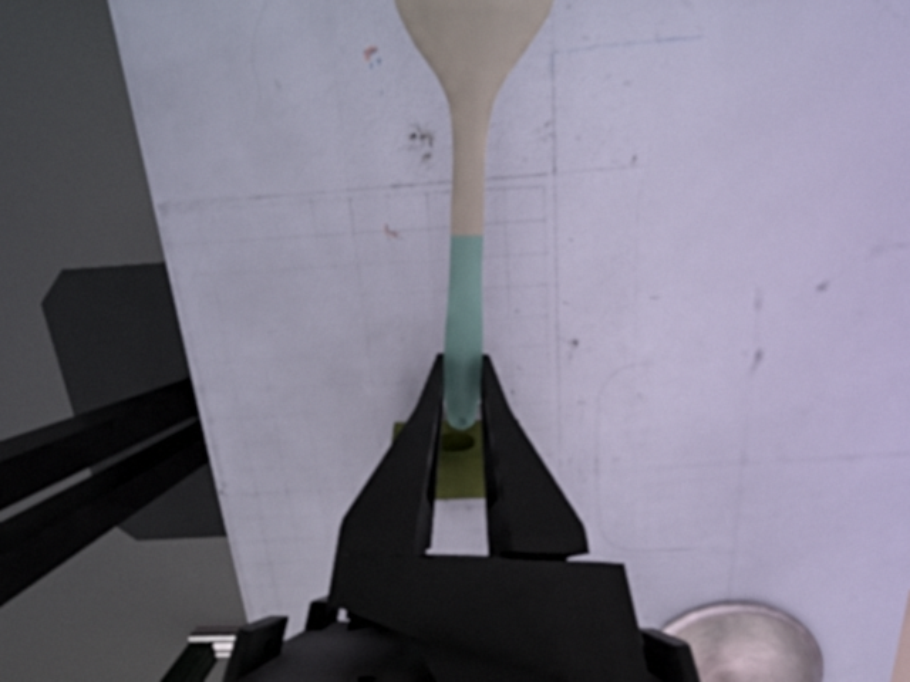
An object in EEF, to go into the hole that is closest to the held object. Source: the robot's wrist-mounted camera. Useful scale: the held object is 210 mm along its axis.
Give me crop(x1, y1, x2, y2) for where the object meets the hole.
crop(400, 300, 550, 450)
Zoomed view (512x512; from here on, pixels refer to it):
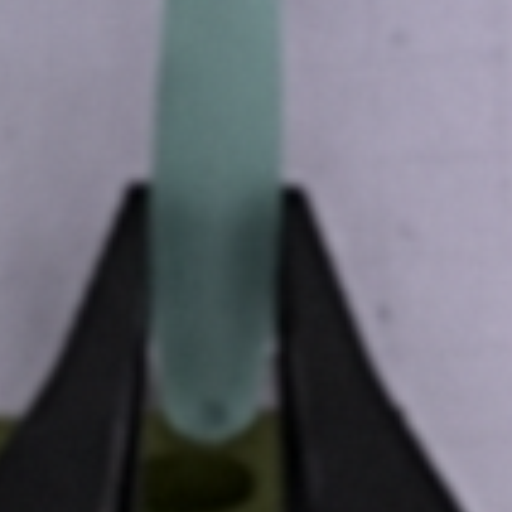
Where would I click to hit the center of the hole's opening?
(187, 483)
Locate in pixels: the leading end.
(209, 434)
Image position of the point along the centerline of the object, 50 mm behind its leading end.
(216, 201)
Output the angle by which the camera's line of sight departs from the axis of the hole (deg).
35 degrees
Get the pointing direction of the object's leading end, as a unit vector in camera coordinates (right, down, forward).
[-0.01, 0.79, 0.61]
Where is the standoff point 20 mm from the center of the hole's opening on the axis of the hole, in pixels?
(188, 402)
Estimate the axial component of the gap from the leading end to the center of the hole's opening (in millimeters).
7 mm
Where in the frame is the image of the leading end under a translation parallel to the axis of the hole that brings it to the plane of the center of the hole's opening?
(208, 460)
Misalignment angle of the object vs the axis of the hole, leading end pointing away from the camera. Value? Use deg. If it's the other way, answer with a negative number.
1
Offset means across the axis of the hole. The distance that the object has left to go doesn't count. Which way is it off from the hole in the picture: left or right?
Right
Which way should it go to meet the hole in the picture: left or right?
Left
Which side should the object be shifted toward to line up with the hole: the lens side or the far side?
the lens side
